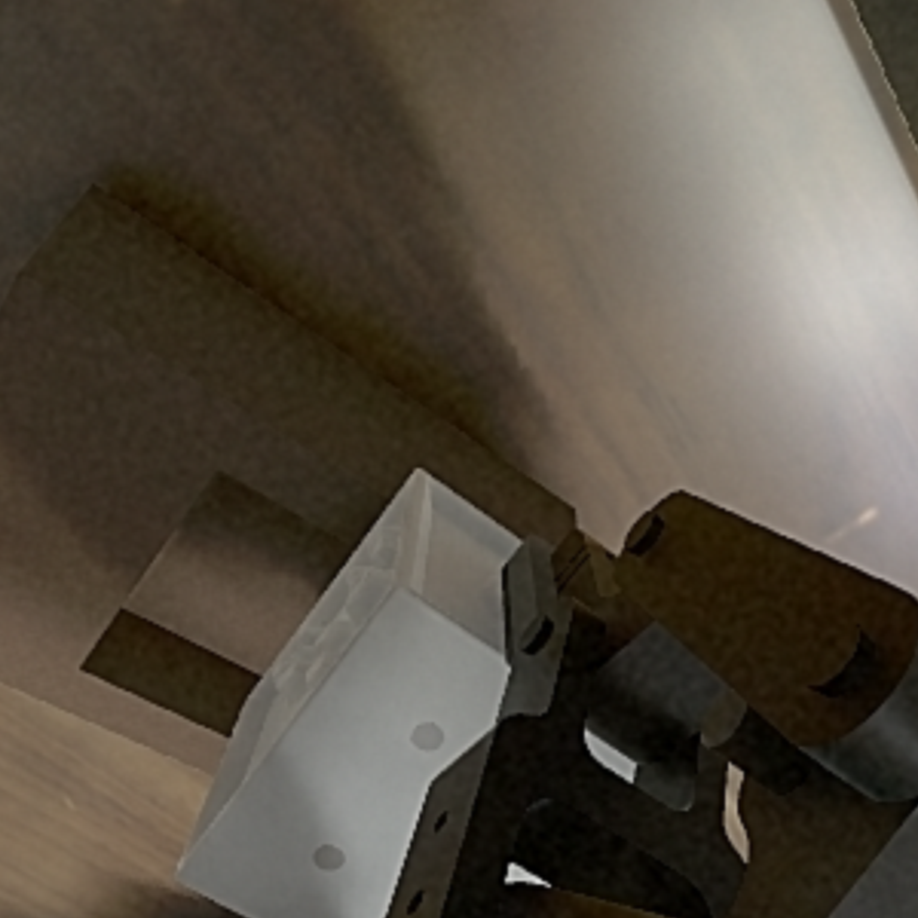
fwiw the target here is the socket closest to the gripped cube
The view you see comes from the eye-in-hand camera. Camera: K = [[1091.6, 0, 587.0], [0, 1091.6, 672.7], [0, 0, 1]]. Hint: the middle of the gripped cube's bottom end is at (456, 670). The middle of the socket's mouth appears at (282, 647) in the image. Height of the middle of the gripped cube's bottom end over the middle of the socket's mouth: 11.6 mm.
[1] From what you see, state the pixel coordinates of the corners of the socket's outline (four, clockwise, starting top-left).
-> (217, 468), (488, 625), (332, 786), (78, 669)
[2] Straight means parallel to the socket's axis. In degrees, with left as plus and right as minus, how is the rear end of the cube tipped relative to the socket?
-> +2°
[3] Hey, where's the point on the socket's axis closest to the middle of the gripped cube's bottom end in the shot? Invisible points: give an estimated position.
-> (272, 689)
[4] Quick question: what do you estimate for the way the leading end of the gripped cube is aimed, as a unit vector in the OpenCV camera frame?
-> [-0.09, -0.44, 0.89]
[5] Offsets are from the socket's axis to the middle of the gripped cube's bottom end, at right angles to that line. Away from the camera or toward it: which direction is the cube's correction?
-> Away from the camera.
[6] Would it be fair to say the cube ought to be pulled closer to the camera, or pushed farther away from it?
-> pushed
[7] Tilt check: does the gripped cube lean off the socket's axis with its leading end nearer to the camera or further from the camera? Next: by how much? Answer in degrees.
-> further, 15°
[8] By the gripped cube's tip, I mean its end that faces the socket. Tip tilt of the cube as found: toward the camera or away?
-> As found, the tip is tilted 15° away from the camera.
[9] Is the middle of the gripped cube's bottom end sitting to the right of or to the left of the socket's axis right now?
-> right
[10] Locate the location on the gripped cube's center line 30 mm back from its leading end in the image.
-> (452, 756)
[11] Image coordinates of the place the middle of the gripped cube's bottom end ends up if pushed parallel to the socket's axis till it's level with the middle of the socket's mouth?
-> (457, 629)
